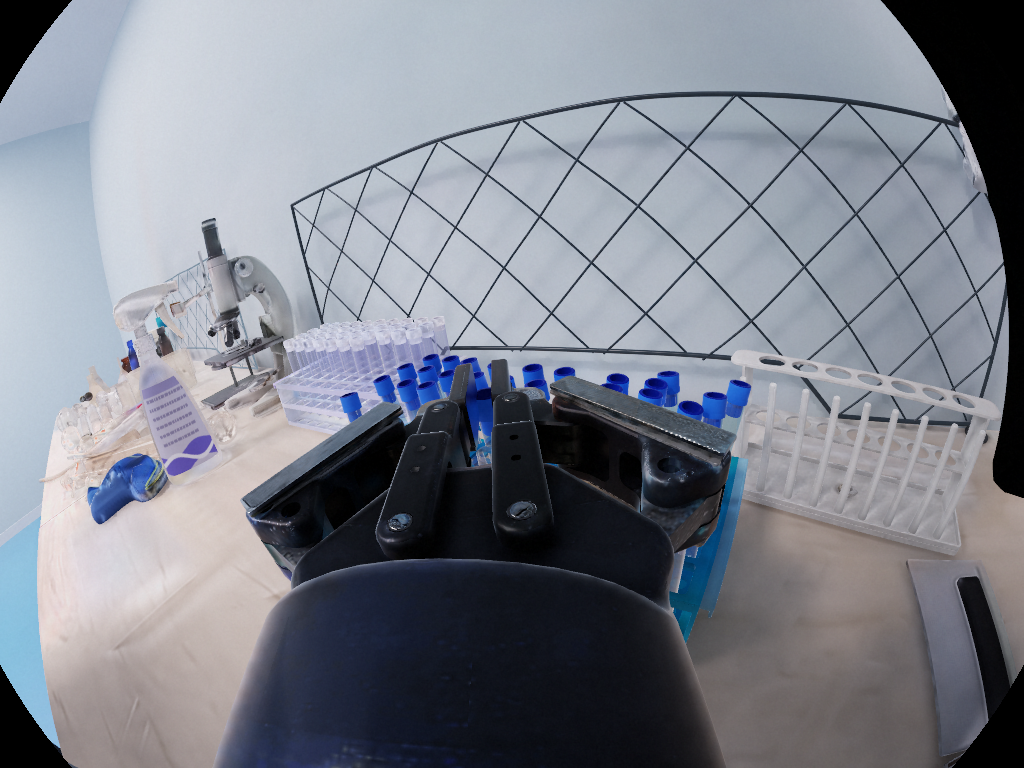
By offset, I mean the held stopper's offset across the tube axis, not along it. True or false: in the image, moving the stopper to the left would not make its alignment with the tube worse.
True
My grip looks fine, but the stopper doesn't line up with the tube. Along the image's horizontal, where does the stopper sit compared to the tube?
To the right of it.
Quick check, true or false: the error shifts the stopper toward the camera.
True
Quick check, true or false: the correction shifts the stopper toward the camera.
False
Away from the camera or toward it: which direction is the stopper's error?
Toward the camera.
